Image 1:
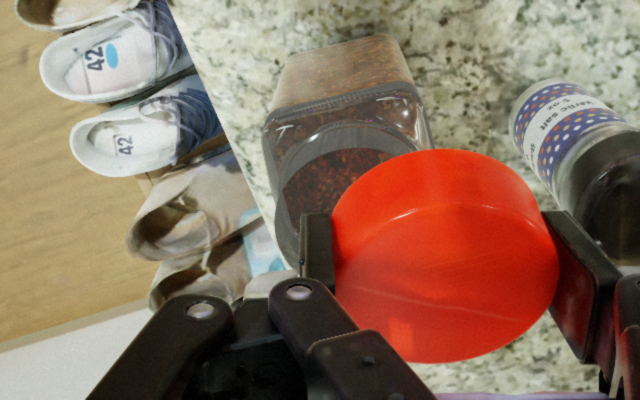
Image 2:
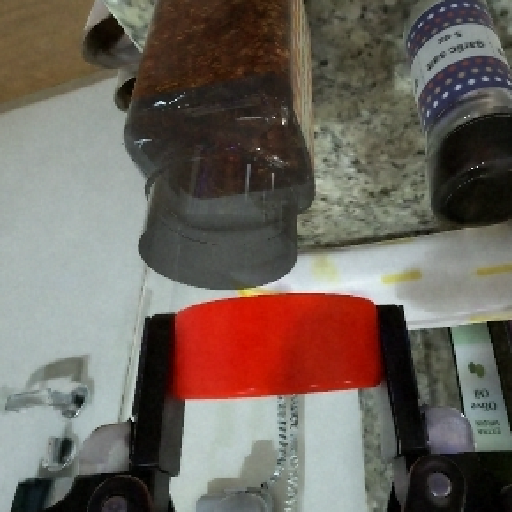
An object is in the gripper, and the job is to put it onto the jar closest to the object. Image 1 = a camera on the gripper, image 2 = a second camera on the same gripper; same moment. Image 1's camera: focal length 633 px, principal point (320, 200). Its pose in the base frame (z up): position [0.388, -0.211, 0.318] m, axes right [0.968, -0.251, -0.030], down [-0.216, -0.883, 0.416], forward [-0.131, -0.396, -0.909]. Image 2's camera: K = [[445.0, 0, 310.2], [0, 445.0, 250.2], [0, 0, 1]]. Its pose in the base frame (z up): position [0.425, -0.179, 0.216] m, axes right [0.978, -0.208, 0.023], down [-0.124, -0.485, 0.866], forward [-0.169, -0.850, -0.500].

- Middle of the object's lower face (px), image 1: (430, 234)
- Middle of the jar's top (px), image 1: (356, 225)
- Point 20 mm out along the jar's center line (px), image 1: (357, 258)
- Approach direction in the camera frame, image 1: [0.03, -0.42, 0.91]
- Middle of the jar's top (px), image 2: (219, 257)
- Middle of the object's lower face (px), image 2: (277, 311)
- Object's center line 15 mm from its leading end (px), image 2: (279, 365)
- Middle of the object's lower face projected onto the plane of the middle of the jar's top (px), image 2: (278, 243)
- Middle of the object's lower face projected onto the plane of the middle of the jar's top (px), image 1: (420, 199)
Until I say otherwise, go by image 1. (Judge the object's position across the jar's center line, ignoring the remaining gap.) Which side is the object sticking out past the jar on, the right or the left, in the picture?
right
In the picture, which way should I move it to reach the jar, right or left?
left
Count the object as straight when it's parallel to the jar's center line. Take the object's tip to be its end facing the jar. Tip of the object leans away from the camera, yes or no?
No
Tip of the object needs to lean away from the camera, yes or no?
Yes
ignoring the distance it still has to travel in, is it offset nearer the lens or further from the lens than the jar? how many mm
nearer the lens, 5.4 mm
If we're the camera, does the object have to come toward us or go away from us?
away from us
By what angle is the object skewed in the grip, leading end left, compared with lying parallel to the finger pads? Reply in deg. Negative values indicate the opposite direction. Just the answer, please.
0
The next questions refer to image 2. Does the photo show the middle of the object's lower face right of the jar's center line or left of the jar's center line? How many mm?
18.0 mm right
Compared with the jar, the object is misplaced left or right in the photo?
Right
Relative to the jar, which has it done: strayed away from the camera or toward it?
toward
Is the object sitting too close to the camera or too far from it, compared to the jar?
Too close
